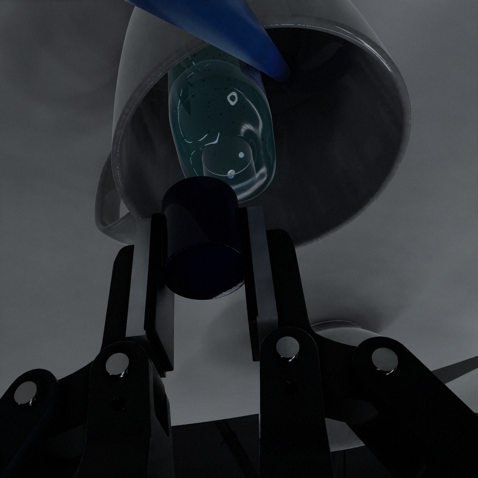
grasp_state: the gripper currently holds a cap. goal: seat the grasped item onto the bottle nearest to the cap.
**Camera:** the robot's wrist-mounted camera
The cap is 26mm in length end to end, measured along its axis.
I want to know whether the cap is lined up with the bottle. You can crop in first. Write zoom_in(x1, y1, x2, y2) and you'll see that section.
zoom_in(80, 110, 310, 340)
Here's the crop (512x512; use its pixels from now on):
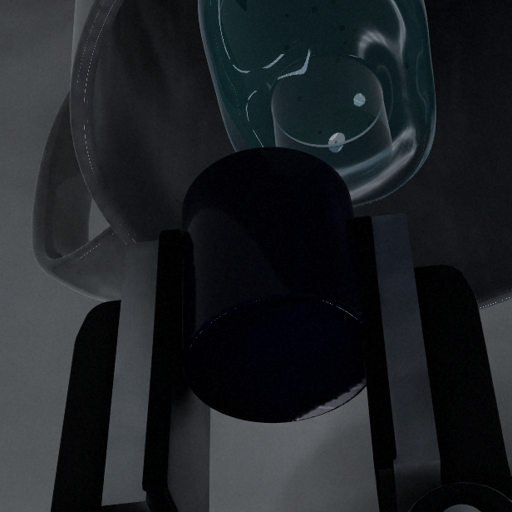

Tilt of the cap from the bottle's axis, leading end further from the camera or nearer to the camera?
Further

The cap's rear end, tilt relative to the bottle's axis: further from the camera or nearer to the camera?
Nearer

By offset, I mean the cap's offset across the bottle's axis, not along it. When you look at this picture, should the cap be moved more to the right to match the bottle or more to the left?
right

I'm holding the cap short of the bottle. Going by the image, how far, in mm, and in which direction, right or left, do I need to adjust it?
9.8 mm, right

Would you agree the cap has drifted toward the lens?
No

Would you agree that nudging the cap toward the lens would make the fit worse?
No

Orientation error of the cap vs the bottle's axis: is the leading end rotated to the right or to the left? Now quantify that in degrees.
0 deg
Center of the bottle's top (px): [326, 102]
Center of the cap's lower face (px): [267, 212]
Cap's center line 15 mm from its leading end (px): [276, 294]
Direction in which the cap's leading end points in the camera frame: [-0.13, -0.72, 0.68]
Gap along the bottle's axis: 12.4 mm
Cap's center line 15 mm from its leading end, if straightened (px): [275, 298]
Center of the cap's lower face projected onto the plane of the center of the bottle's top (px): [261, 149]
